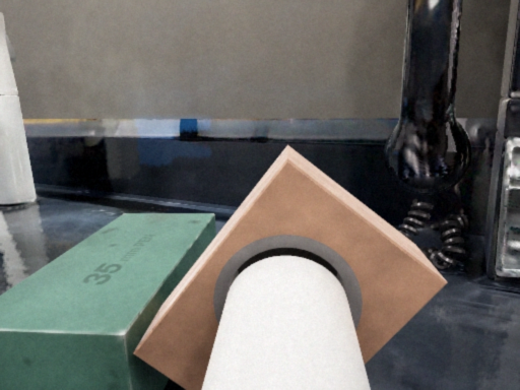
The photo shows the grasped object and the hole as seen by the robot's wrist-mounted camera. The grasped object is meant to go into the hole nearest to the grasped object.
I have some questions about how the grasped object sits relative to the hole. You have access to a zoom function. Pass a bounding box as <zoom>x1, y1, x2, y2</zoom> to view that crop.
<zoom>190, 160, 410, 380</zoom>
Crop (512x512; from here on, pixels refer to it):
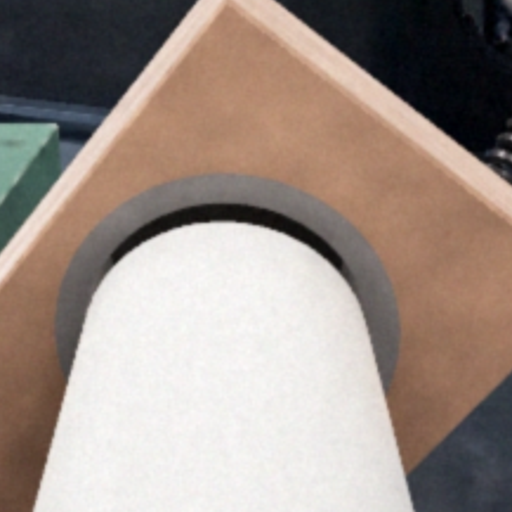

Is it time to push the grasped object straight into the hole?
No. Swing the grasped object's tail end 3° toward the viewer, pivoting on its leading end. Move the grasped object 1 mm toward the viewer. Then slide it straight in.

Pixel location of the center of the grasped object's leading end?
(224, 348)

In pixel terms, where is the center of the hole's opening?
(225, 336)

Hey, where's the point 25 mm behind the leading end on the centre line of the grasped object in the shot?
(223, 461)

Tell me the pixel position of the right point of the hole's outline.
(369, 341)

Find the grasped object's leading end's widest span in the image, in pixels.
284 px

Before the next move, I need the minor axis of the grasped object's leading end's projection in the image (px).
246 px

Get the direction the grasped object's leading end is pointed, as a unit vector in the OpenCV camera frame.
[0.07, -0.30, 0.95]

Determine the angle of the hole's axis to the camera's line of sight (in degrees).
30°

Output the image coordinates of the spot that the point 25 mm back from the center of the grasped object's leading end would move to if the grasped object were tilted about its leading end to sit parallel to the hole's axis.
(223, 452)

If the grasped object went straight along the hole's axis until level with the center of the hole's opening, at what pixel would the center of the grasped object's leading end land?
(224, 339)

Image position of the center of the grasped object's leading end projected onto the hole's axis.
(225, 345)
